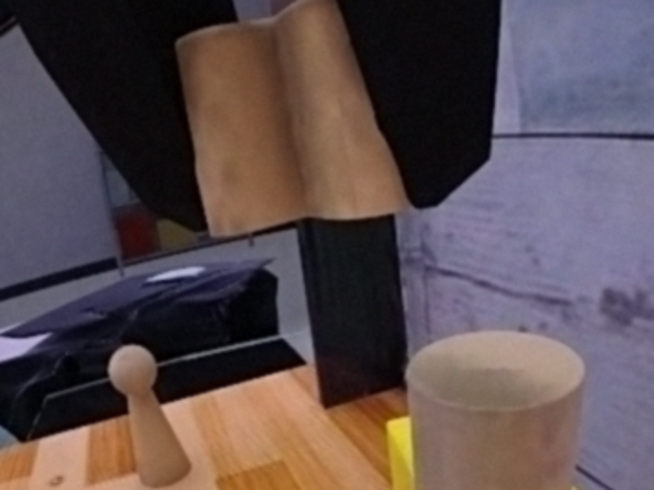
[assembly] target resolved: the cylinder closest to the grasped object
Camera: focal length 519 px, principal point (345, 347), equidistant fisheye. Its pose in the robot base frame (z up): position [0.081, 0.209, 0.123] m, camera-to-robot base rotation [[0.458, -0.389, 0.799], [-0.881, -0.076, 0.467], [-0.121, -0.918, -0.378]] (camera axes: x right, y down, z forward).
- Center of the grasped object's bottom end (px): (329, 205)
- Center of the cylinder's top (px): (495, 363)
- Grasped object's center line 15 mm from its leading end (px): (309, 96)
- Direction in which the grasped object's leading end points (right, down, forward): [0.18, 0.90, 0.40]
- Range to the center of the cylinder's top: 8.2 cm
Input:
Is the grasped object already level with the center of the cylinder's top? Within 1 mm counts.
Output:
No
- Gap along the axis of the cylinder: 27 mm
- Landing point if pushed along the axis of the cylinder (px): (353, 384)
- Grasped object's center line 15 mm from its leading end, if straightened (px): (315, 95)
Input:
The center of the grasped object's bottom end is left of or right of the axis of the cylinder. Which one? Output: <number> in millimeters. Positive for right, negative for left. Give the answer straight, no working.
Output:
-22
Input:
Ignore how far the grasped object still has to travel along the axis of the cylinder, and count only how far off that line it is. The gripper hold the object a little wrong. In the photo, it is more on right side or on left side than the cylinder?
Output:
Left side
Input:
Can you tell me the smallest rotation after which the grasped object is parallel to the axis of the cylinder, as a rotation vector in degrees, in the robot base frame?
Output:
[2, 3, 0]
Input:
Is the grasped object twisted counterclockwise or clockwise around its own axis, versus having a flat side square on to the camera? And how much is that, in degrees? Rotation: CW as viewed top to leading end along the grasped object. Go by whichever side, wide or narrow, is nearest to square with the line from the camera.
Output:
21° clockwise
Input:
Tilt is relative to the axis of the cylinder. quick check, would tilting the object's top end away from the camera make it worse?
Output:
no
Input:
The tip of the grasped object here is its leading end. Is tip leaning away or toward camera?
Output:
away
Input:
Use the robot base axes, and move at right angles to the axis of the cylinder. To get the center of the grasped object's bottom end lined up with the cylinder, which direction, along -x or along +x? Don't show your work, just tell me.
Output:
+x
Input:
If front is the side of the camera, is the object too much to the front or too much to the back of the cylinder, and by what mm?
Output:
Too much to the front, 4 mm.
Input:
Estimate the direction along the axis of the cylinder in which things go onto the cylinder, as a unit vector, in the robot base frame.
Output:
[0.00, 0.00, -1.00]
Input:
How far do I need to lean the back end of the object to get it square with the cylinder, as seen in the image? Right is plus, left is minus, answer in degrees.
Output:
3°
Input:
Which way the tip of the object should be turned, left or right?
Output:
It should be turned to the left.
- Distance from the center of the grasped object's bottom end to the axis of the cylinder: 22 mm
